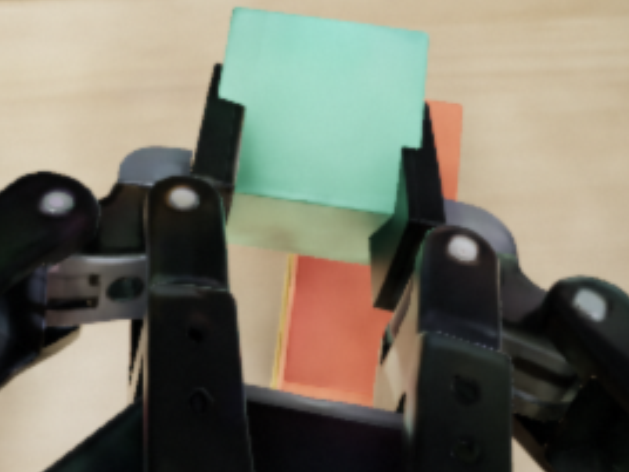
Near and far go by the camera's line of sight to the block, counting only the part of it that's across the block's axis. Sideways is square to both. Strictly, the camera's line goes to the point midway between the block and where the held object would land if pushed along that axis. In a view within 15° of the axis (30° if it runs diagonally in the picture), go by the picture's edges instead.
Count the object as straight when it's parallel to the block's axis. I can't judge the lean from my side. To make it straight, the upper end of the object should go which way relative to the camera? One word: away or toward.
away
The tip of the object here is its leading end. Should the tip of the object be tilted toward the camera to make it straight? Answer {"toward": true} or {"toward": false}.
{"toward": true}
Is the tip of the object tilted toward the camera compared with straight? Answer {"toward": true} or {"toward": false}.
{"toward": false}
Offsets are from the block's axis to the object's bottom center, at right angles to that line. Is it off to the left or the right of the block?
left
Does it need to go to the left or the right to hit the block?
right
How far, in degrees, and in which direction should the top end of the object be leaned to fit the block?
3° to the left
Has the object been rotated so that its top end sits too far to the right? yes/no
yes
